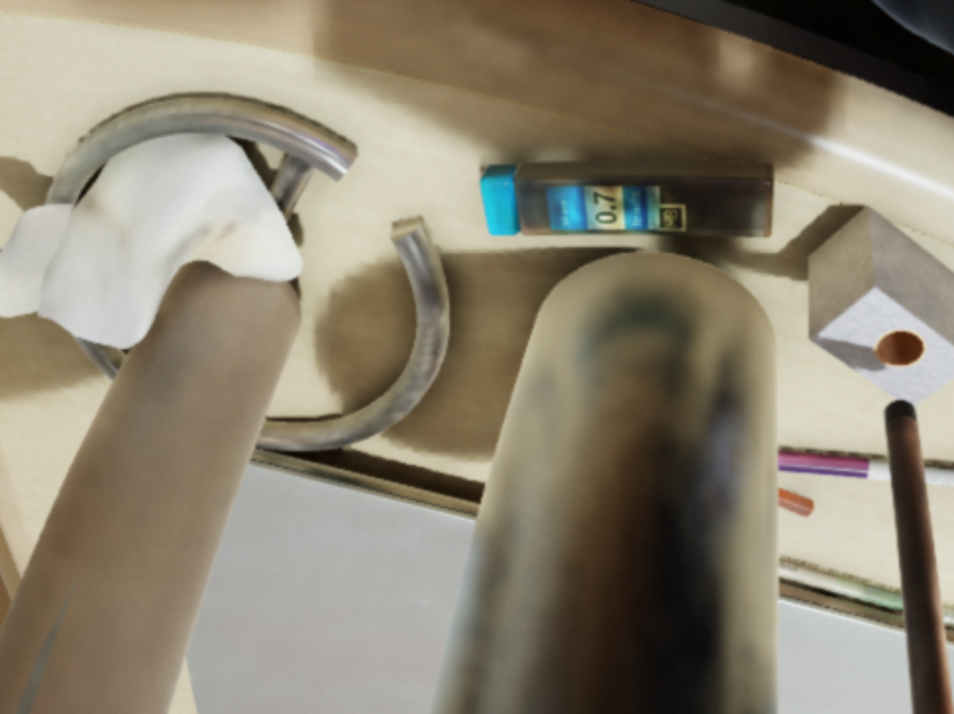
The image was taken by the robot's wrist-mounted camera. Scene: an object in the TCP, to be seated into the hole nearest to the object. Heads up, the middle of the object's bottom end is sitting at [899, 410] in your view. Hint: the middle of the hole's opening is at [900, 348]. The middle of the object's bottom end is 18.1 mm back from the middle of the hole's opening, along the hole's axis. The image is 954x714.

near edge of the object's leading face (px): [898, 397]
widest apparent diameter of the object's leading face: 32 px
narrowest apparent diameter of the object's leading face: 24 px
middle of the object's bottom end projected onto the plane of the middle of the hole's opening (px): [895, 360]
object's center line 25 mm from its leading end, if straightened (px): [905, 488]
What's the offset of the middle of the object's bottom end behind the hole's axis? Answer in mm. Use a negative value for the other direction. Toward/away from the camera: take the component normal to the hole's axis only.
+3.7
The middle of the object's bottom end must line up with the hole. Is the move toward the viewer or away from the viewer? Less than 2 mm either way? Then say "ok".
toward
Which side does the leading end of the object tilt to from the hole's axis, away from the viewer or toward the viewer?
away
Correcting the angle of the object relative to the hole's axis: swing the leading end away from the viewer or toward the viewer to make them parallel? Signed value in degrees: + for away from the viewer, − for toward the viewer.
-4
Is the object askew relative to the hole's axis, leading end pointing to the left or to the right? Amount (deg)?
2° left
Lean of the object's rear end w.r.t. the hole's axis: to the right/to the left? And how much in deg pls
2° right
